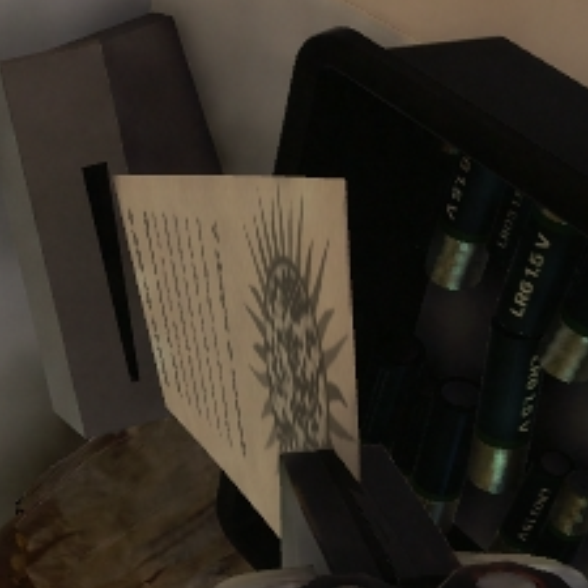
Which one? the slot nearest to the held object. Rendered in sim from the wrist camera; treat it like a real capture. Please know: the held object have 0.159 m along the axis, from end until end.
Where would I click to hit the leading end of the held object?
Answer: [140, 292]
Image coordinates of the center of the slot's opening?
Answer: [110, 275]
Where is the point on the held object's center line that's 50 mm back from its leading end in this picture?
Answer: [180, 316]
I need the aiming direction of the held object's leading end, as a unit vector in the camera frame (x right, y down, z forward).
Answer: [-0.09, -0.13, 0.99]
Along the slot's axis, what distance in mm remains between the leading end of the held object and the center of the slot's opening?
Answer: Can't tell exactly from nearly end-on: roughly 43 to 81 mm. A side view would help.
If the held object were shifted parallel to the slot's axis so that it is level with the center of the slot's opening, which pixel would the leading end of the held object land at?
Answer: [90, 277]
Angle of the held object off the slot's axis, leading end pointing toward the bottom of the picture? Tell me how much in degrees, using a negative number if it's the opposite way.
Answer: -1
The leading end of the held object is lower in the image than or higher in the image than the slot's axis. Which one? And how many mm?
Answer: 0 mm
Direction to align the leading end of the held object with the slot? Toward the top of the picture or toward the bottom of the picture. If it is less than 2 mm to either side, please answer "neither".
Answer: neither
